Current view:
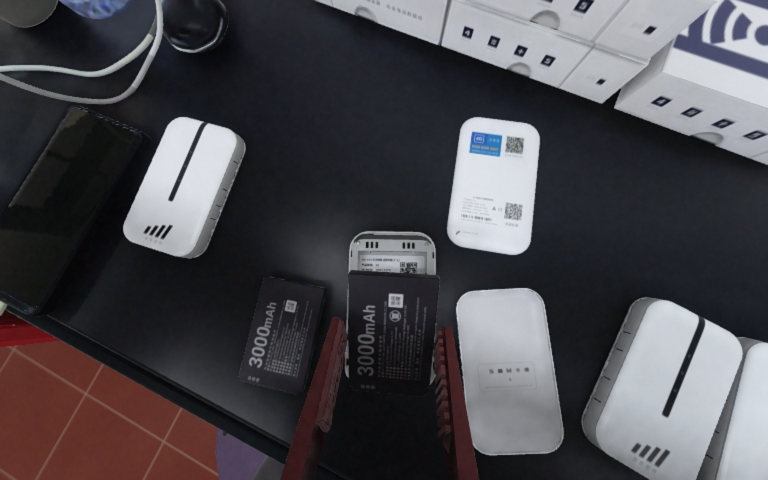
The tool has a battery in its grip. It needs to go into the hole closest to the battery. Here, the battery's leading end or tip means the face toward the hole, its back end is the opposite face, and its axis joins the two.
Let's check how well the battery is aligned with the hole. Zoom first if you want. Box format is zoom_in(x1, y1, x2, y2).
zoom_in(220, 210, 490, 480)
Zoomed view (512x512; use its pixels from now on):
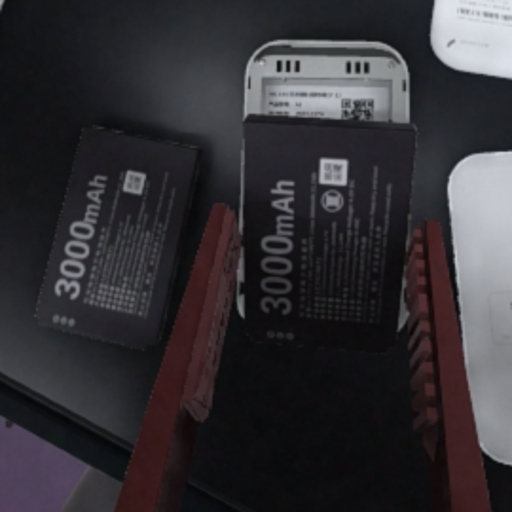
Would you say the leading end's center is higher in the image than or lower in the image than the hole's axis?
lower
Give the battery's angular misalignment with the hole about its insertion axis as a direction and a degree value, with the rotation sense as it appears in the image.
clockwise 2.0 deg
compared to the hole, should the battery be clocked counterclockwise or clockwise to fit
counterclockwise
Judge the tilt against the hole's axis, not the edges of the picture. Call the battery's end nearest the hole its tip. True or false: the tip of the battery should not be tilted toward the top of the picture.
True
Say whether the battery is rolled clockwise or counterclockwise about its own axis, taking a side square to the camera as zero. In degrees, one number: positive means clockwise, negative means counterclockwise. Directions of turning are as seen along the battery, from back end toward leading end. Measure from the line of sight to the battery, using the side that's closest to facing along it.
-1.2
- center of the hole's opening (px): (324, 183)
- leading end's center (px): (324, 231)
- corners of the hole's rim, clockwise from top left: (260, 75), (393, 78), (393, 299), (252, 293)
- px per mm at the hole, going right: 2.7
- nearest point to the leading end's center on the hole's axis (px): (323, 193)
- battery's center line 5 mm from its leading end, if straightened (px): (324, 235)
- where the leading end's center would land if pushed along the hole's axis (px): (325, 215)
